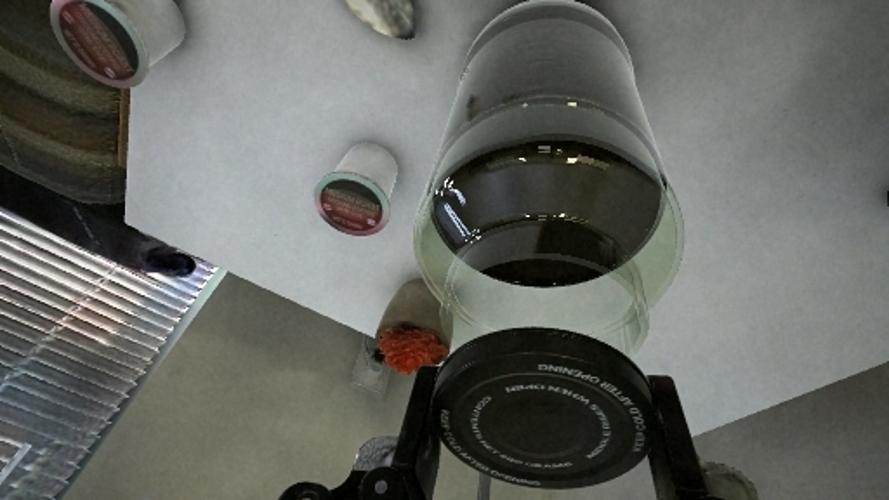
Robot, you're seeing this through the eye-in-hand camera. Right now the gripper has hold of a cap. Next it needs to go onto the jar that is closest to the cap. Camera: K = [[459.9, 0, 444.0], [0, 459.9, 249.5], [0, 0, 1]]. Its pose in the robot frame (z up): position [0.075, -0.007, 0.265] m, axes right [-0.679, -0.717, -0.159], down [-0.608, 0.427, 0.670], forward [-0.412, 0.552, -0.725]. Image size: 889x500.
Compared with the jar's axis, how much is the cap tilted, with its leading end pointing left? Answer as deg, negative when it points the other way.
1
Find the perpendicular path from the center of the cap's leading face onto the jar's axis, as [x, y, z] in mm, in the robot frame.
[20.5, -14.9, 0.0]
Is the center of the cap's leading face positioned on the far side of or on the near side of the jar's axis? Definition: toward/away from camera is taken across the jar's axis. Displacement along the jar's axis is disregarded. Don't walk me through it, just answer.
Far side
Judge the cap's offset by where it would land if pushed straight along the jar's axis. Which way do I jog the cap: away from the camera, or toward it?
toward
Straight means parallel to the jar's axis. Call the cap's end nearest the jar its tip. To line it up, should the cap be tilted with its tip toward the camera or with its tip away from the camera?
Tilt it 7° with its tip toward the camera.
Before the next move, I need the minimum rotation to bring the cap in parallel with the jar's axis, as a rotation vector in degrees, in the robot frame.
[-5, -6, 0]
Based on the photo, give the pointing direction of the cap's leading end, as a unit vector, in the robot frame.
[-0.10, 0.09, -0.99]
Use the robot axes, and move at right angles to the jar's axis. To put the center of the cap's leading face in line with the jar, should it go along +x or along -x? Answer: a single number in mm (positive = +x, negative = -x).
20
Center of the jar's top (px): (539, 327)
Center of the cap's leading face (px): (538, 403)
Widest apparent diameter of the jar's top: 211 px
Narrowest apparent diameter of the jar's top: 132 px
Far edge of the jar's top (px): (539, 384)
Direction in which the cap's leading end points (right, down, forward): [0.16, -0.57, 0.81]
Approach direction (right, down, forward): [0.16, -0.67, 0.73]
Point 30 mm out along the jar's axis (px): (538, 422)
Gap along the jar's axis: 10 mm
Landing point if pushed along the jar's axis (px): (539, 375)
